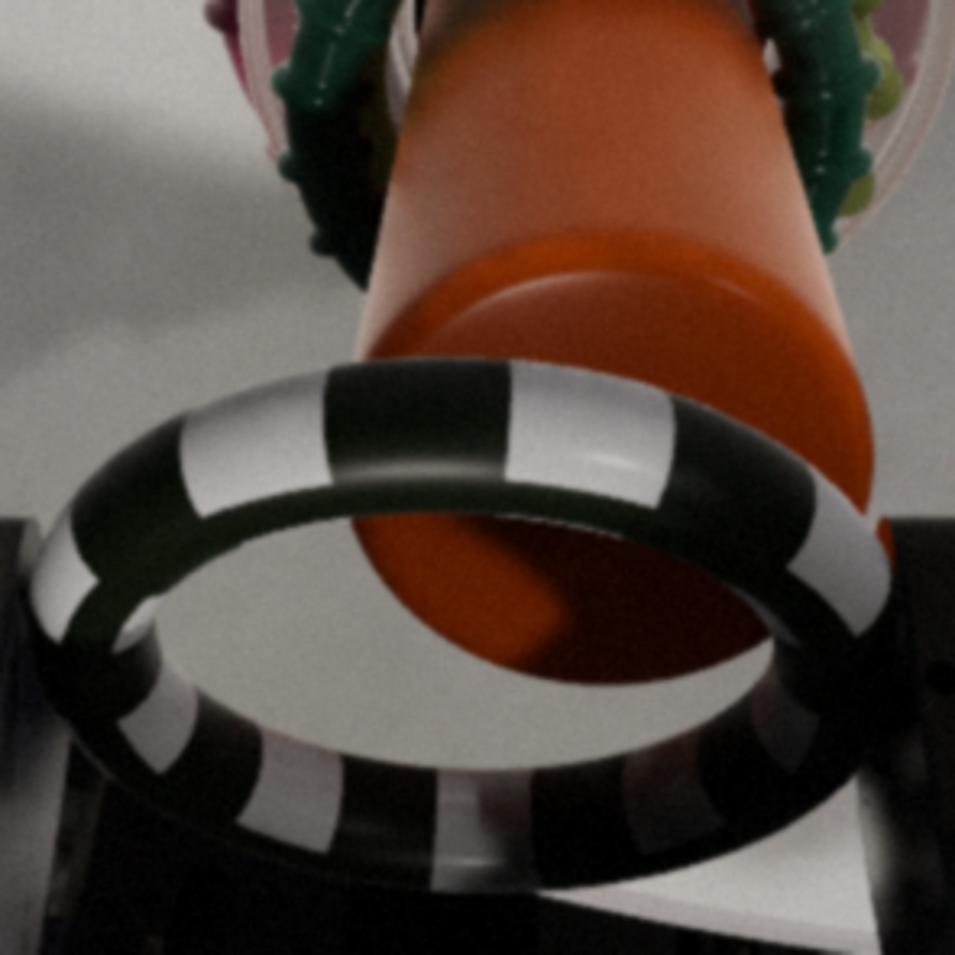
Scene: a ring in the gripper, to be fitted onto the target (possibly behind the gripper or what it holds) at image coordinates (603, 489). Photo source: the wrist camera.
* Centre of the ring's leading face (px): (461,600)
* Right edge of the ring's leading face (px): (877,609)
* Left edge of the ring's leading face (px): (63,591)
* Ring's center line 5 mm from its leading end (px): (459,661)
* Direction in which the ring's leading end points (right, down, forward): [0.08, -0.75, 0.65]
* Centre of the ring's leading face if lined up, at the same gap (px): (607,580)
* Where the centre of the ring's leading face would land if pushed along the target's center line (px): (467,509)
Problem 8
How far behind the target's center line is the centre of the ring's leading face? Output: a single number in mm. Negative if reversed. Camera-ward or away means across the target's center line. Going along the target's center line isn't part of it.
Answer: +2.1
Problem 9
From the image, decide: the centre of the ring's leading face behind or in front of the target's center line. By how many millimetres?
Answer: 2.1 mm behind
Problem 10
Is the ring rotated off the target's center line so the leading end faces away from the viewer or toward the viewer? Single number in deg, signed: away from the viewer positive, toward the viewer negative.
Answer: -21
